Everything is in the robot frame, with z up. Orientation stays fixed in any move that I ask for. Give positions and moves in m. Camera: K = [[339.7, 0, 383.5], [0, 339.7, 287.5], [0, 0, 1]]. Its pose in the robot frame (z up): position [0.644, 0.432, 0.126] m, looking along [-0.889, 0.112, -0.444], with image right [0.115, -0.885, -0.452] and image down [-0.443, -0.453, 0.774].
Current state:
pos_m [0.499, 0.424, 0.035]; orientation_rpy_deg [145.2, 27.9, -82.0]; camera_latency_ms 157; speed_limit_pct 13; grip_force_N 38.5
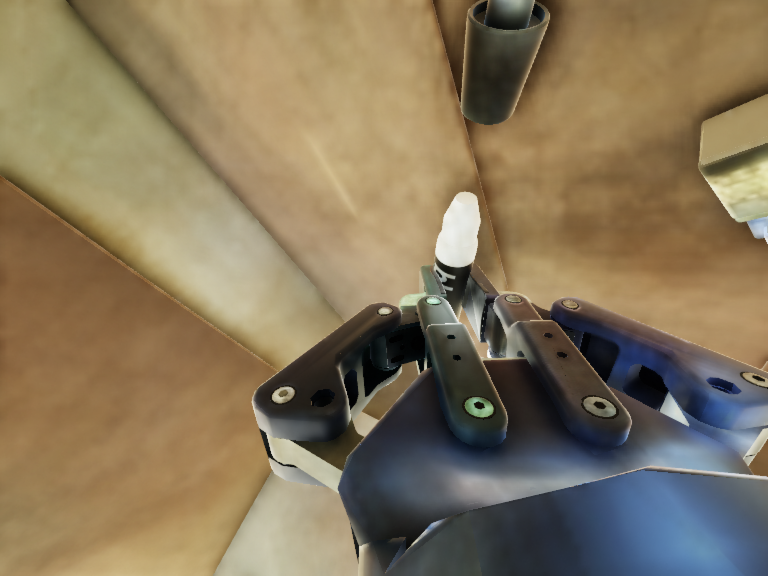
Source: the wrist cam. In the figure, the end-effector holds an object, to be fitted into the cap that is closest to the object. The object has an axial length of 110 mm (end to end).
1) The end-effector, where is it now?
[0.499, 0.424, 0.035]
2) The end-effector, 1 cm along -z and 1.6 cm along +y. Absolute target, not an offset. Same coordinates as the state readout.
[0.499, 0.440, 0.025]
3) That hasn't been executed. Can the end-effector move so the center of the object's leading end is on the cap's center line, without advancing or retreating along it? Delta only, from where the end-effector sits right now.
[0.000, 0.001, -0.003]
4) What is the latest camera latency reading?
157 ms
